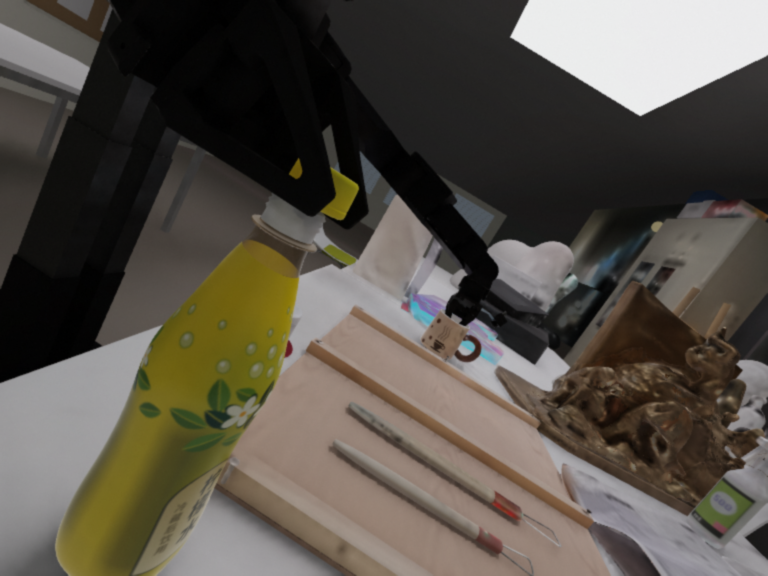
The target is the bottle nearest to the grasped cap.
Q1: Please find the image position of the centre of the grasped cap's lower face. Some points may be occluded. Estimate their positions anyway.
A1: (313, 203)

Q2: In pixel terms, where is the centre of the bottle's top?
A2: (301, 203)

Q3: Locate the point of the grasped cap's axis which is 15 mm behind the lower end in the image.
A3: (329, 174)

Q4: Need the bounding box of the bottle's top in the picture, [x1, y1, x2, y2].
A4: [274, 188, 326, 217]

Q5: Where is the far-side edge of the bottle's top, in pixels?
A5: (302, 200)

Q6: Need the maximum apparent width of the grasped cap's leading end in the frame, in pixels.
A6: 70 px

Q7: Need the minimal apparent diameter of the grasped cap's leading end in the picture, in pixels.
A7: 7 px

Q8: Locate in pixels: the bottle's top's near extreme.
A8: (299, 205)

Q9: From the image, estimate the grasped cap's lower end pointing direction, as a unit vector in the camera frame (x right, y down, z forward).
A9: [-0.52, 0.83, 0.20]

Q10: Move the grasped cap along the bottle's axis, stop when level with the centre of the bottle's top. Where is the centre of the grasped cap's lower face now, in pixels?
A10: (311, 207)

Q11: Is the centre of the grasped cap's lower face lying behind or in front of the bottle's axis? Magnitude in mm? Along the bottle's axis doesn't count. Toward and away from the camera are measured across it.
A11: Unclear from this view: somewhere between 6.0 mm in front and 12.0 mm behind. A closer look or another angle would help.

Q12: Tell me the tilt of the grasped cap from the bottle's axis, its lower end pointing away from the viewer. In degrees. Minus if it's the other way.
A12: +1

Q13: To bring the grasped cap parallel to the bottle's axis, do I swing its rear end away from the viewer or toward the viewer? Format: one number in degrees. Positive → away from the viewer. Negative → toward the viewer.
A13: +1
